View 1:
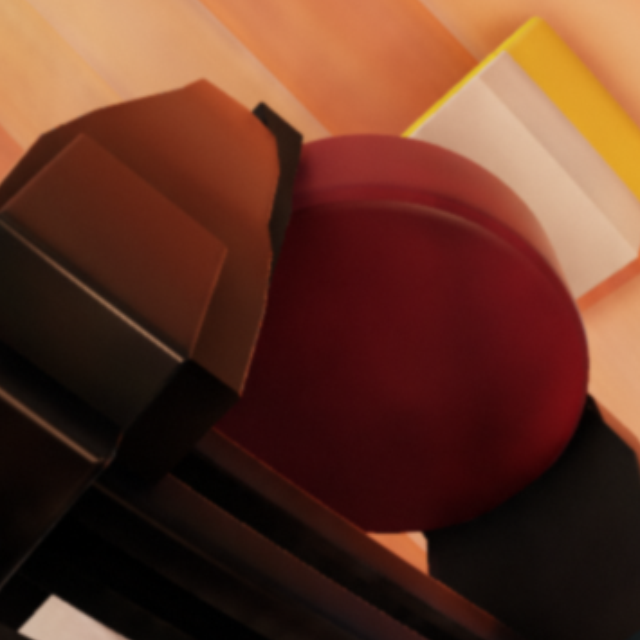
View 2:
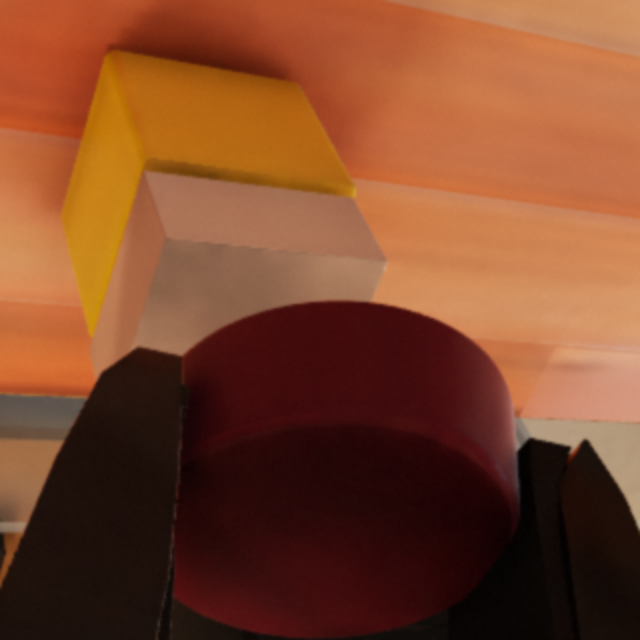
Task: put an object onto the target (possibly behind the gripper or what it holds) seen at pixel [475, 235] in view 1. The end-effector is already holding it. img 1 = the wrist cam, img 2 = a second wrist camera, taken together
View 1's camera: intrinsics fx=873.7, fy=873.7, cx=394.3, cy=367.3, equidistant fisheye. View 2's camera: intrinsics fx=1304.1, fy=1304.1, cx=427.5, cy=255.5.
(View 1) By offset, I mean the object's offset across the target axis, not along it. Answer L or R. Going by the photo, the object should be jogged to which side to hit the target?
R
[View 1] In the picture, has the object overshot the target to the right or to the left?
It has overshot to the left.
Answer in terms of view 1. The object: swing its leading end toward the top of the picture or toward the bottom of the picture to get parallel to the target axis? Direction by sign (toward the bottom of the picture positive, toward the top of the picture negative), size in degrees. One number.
1
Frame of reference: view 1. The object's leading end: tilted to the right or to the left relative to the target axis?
left
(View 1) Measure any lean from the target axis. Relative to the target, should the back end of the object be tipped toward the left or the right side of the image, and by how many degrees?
Toward the left side, 17 degrees
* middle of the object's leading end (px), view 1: [373, 305]
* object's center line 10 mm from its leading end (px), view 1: [366, 358]
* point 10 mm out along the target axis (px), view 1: [452, 271]
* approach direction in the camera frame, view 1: [0.33, -0.54, 0.78]
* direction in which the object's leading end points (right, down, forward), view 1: [0.05, -0.58, 0.81]
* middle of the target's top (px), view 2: [247, 343]
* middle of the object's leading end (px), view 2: [333, 419]
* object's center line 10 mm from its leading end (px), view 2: [335, 491]
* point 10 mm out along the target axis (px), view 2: [268, 397]
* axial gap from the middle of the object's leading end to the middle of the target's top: 19.0 mm
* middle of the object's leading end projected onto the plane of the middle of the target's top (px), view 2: [289, 315]
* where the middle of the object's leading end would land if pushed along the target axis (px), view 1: [427, 233]
